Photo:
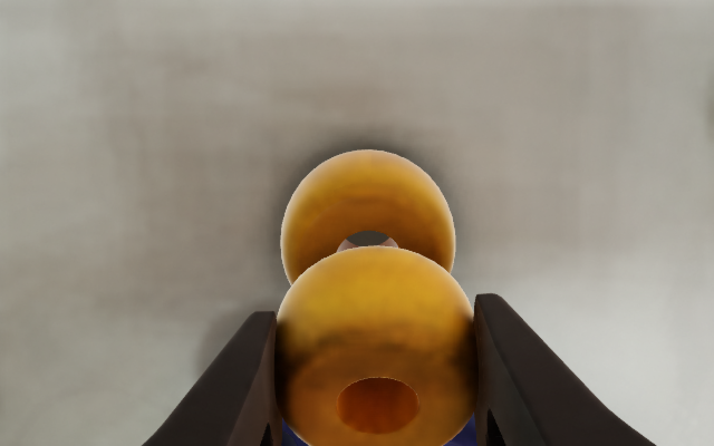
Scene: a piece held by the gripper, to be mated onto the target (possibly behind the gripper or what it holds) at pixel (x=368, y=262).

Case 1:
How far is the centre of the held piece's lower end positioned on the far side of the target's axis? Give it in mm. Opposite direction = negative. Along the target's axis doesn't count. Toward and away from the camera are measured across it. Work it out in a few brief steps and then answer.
Leading end at (374, 310), target at (368, 262)
Gap along the axis ≈ 10.5 mm
Pushed straight on, it lands at (373, 278)
Its miss has a component of 16.4 px away from the camera
Scale that way ≈ 5.79 px/mm
Offset = 16.4 / 5.79 = 2.8 mm
So: 2.8

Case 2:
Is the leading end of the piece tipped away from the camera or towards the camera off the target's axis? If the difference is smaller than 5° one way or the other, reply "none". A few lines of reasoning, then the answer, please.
If it were straight, the piece would be seen about 28° from end-on
It's seen about 42° from end-on
Its rear end leans 42 - 28 = 14° away from the camera, so its leading end points towards the camera
So: Towards

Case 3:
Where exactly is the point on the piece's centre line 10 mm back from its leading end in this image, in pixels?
(376, 359)

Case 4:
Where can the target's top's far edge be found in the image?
(371, 333)

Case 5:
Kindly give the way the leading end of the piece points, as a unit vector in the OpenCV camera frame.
[-0.01, -0.59, 0.81]

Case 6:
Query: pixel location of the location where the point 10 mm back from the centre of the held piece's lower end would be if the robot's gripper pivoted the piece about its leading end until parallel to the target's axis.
(376, 344)

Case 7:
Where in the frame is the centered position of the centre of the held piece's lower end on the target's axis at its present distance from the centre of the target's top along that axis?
(369, 292)
